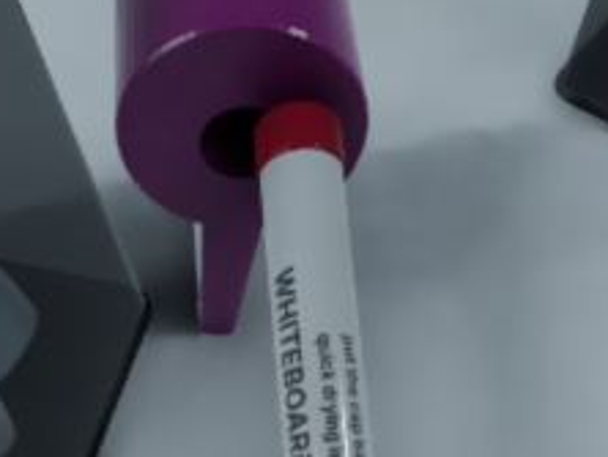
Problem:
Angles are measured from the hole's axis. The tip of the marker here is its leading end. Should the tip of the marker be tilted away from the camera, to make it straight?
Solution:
Yes
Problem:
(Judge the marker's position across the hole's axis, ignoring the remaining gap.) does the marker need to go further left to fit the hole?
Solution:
yes
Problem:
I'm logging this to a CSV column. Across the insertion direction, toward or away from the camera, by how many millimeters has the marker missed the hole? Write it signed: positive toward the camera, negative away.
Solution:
3
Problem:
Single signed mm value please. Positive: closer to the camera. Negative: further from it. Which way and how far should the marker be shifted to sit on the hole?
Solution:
-3
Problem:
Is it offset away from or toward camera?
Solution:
Toward
